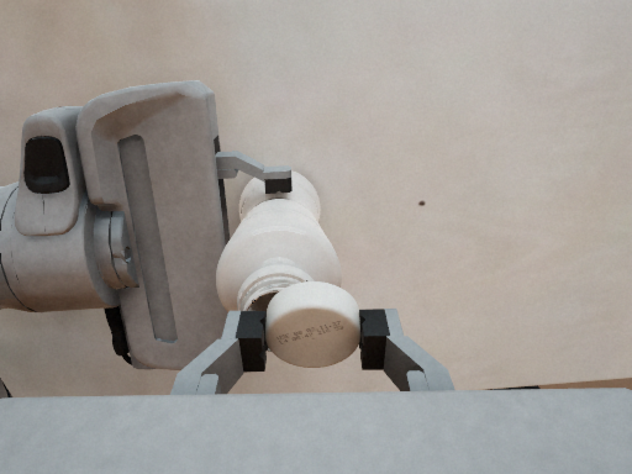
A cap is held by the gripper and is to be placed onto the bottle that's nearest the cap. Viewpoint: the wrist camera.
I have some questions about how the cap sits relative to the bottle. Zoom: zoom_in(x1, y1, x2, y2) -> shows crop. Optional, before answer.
zoom_in(160, 160, 420, 420)
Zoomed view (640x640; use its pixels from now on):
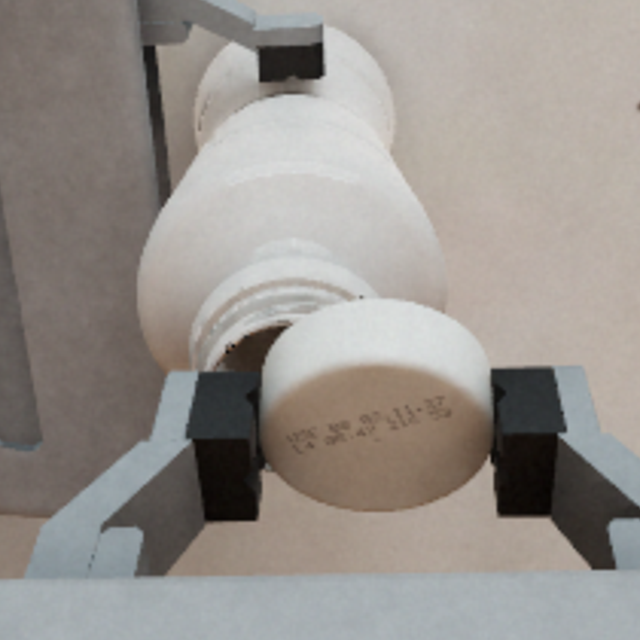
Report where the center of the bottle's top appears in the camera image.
(293,399)
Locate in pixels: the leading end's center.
(376,382)
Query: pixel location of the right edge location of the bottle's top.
(386,392)
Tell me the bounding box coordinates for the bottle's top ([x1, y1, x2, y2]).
[200, 317, 385, 476]
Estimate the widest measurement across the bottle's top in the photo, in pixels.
186
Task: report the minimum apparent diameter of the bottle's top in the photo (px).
158
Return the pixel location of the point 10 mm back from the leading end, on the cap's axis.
(376,428)
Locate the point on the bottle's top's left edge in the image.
(200,406)
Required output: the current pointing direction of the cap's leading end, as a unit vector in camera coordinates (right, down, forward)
[-0.01, -0.59, 0.81]
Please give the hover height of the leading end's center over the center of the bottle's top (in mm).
9.9
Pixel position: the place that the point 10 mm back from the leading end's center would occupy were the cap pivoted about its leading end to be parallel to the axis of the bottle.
(381,415)
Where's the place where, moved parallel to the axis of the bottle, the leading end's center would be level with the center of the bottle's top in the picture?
(372,352)
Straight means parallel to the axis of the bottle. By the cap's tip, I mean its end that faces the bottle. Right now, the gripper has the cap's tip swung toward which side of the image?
Right
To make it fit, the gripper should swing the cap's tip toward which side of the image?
Left
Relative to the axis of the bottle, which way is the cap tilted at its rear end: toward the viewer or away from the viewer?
away
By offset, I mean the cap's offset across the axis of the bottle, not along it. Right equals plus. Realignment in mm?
-14.6 mm
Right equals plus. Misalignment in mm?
14.6 mm
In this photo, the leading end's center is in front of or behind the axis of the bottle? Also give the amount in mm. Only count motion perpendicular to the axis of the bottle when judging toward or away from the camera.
8.4 mm in front
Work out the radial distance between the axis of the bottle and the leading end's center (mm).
16.9
